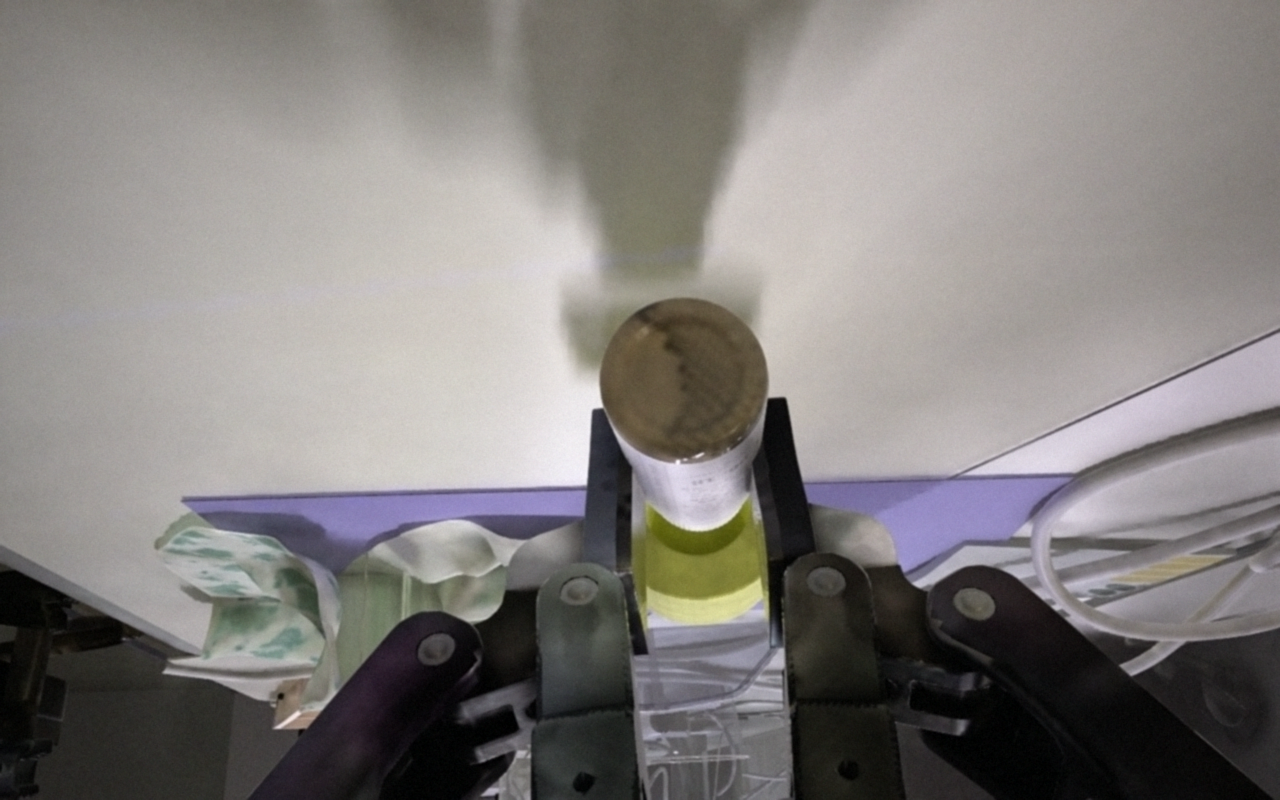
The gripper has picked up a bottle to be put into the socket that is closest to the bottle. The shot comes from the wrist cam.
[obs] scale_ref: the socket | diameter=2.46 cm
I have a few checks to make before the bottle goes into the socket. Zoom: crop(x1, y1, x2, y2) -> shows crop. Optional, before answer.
crop(490, 250, 900, 660)
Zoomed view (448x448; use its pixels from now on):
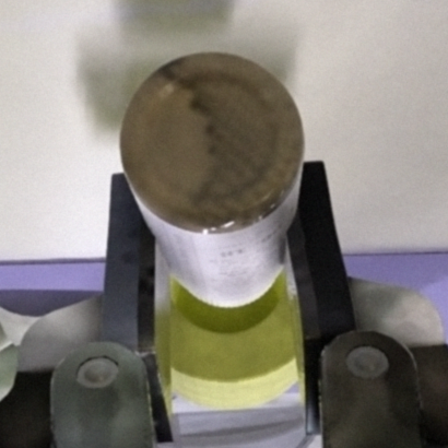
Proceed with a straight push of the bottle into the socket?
No. Tilt the bottle's back end 5.0 degrees farther from the camera, pivoting on its leading end. Move the bottle 0.7 mm left. Then guide it straight in.
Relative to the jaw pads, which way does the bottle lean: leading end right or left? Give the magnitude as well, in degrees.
Right, 0.2 degrees
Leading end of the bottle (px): (227, 254)
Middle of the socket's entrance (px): (225, 274)
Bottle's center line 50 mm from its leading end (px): (218, 185)
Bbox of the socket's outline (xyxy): [166, 217, 285, 333]
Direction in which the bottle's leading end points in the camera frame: [0.08, 0.28, 0.96]
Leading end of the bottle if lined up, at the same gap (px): (223, 252)
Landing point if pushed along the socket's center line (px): (228, 275)
